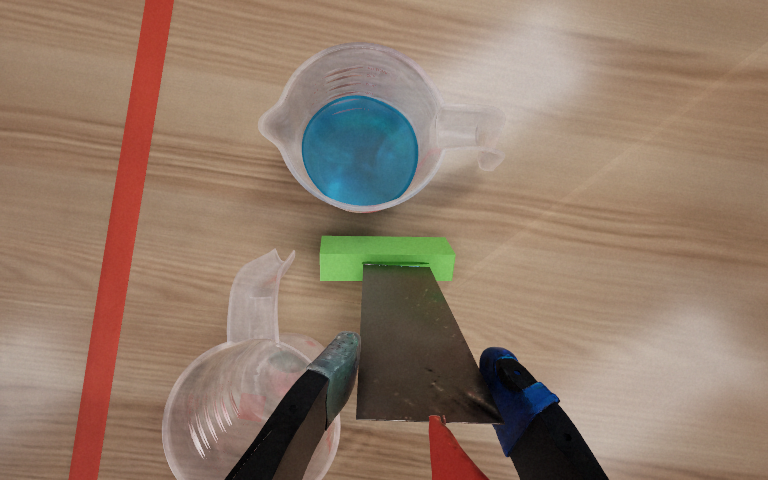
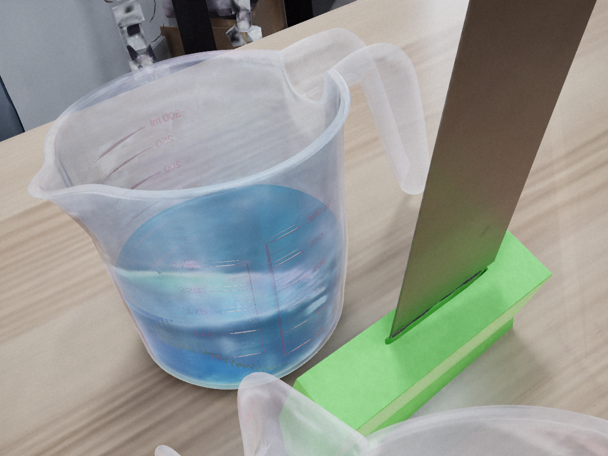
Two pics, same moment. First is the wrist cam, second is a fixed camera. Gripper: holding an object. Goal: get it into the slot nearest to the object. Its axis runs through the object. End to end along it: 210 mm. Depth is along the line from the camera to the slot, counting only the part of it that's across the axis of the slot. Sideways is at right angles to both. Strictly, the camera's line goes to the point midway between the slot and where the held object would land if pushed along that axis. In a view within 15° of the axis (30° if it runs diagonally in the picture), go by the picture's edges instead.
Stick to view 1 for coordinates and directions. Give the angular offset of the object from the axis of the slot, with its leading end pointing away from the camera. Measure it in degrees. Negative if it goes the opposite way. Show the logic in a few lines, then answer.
Leading end at [396, 265]
50 mm back along its center line: [405, 293]
If it were straight, that would be at [408, 307]
The difference has a component of 13.6 px nearer to the camera
At about 1.57 px/mm, that's 13.6 / 1.57 = 8.7 mm
Its rear end leans asin(8.7 / 50) = 10° that way, so its leading end points further from the camera
Answer: 10
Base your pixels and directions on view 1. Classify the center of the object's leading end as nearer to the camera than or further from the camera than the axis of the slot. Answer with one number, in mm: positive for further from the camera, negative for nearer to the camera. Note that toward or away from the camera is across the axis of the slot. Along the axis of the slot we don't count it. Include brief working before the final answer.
View 1: leading end at [396, 265], slot at [395, 263]
View 2: leading end at [443, 299], slot at [438, 303]
Let g be the gap along the axis, d the offset away from view 1's camera, and s the offset to the right in view 1
s ≈ 0.0 mm
In view 1 it looks 1.7 mm out along the axis: 0.46 g + 0.89 d = 1.7
In view 2 it looks 1.7 mm out along the axis: 0.58 g + 0.05 d + 0.81 s = 1.7
Solving: g = 2.9 mm, d = 0.4 mm
Answer: 0.4
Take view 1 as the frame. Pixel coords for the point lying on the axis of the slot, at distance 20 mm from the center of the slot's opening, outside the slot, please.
[399, 277]
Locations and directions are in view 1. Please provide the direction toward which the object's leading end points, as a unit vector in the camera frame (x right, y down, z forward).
[-0.06, -0.24, 0.97]
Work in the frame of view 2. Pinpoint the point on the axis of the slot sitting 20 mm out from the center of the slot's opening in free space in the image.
[463, 268]
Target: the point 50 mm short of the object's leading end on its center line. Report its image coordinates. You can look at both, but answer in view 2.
[483, 180]
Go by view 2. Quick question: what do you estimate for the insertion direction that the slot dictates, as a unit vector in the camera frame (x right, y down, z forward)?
[-0.19, 0.56, 0.81]
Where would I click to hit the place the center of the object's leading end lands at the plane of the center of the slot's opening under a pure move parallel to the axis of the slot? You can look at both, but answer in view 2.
[439, 304]
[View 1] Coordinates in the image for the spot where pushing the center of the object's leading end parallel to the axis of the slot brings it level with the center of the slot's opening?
[395, 263]
